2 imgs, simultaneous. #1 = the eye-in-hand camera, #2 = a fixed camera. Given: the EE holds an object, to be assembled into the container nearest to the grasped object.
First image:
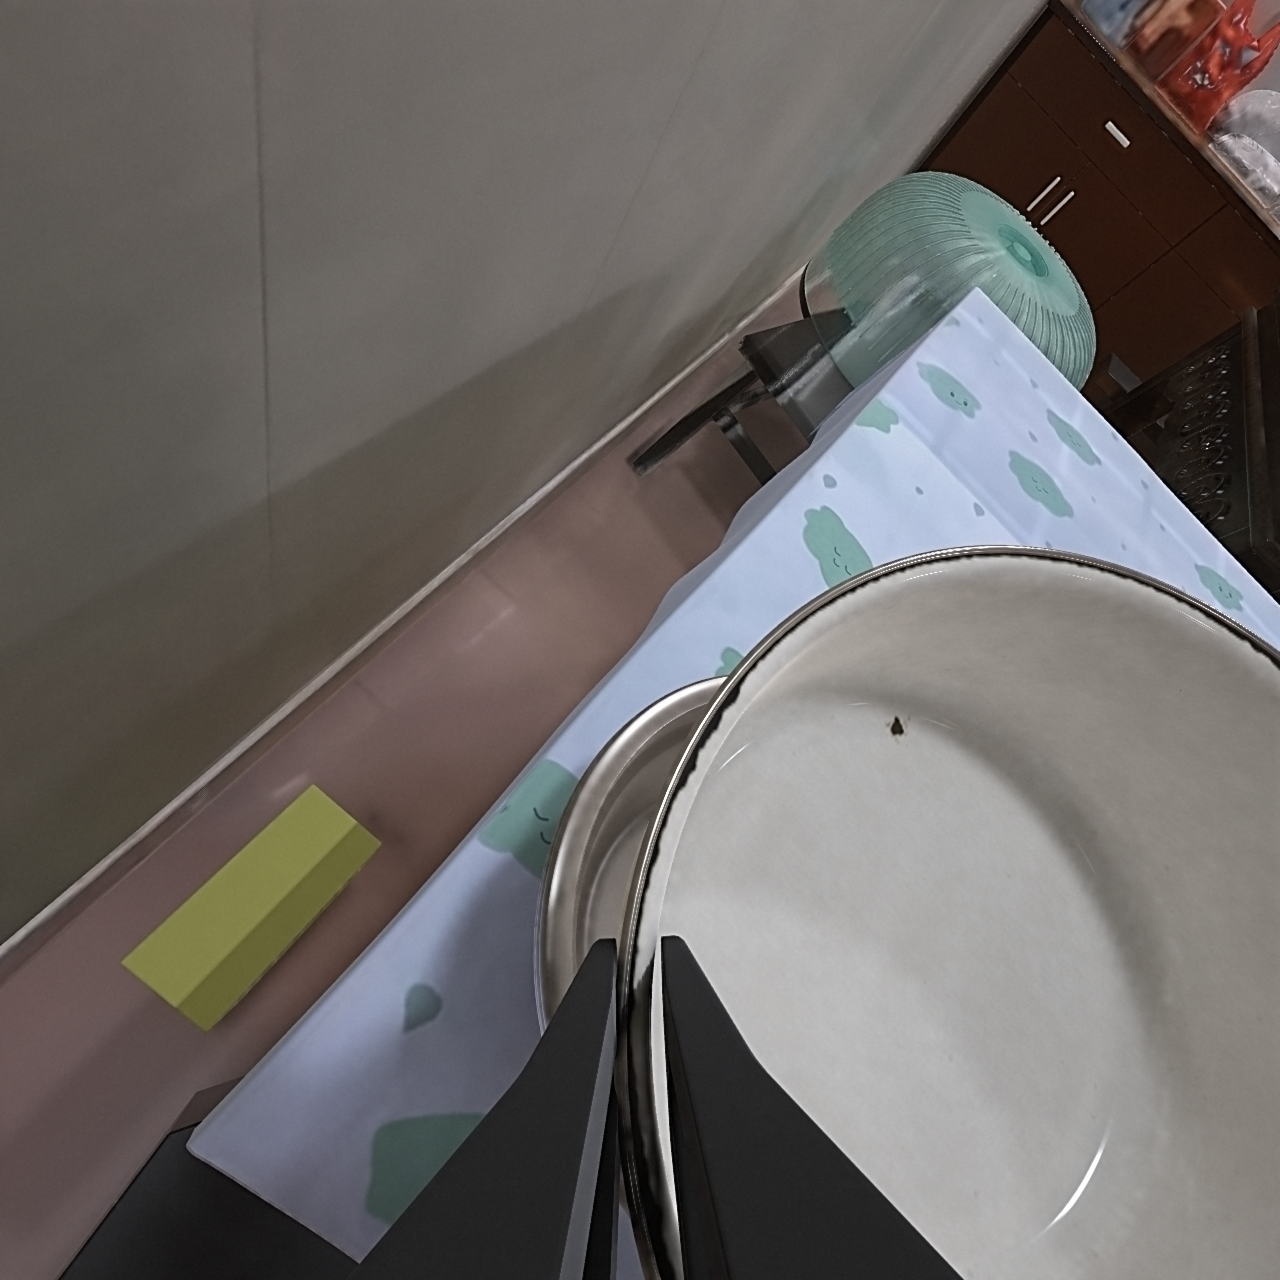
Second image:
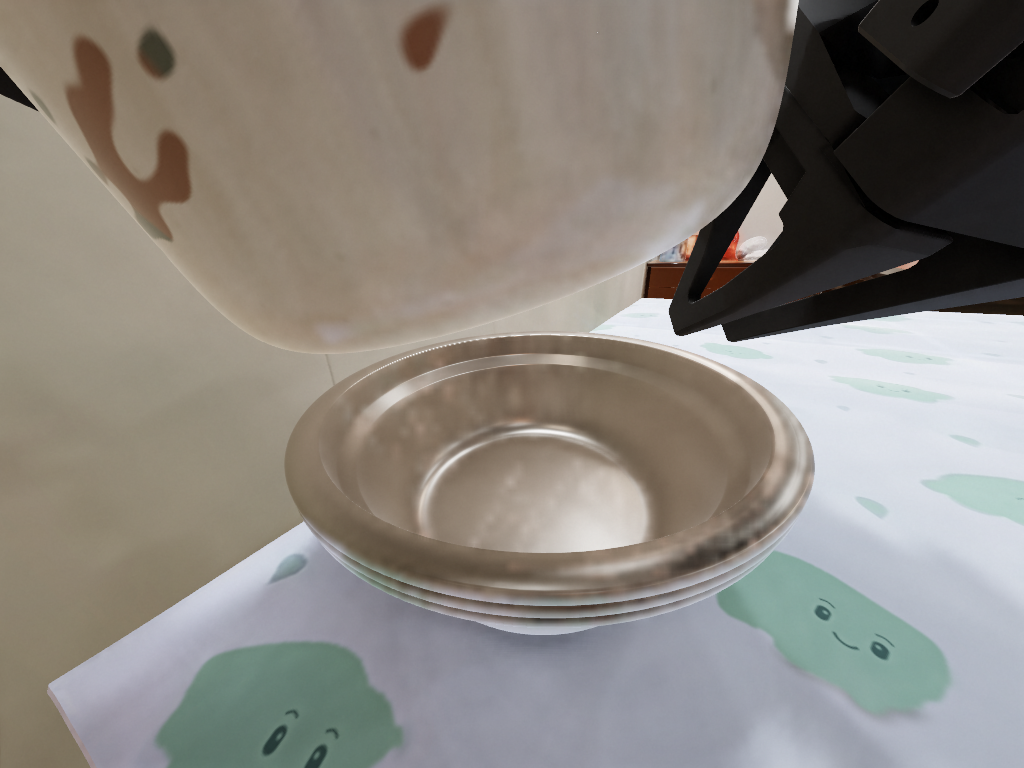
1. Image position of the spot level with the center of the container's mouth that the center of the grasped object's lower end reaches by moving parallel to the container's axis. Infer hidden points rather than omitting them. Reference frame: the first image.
(776, 959)
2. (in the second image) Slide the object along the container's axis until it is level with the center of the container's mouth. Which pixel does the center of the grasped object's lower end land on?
(502, 392)
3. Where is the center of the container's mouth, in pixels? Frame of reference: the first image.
(808, 932)
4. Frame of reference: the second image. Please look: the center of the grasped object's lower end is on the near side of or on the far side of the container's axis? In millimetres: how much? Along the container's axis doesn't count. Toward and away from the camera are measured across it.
9.0 mm to the near side
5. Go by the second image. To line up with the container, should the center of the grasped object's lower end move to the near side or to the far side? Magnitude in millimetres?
9.0 mm to the far side
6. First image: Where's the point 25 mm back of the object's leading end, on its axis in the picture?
(955, 975)
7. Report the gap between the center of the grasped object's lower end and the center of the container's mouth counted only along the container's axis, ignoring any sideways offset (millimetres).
48.9
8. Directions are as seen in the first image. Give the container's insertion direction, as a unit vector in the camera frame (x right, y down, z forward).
[-0.43, 0.39, 0.81]
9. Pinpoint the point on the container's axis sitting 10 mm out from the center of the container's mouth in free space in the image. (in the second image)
(531, 360)
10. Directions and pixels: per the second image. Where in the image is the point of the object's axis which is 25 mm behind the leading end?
(469, 181)
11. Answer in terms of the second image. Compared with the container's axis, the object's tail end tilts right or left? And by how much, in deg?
14° left
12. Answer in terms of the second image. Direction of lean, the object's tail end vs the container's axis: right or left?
Left
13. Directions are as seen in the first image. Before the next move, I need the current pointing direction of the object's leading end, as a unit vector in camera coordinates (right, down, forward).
[-0.18, 0.33, 0.93]
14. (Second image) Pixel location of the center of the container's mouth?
(532, 382)
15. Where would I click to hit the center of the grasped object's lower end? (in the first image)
(893, 961)
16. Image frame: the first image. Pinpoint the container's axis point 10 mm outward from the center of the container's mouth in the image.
(829, 932)
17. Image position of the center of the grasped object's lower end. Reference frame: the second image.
(494, 263)
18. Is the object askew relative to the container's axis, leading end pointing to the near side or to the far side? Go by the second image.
Far side
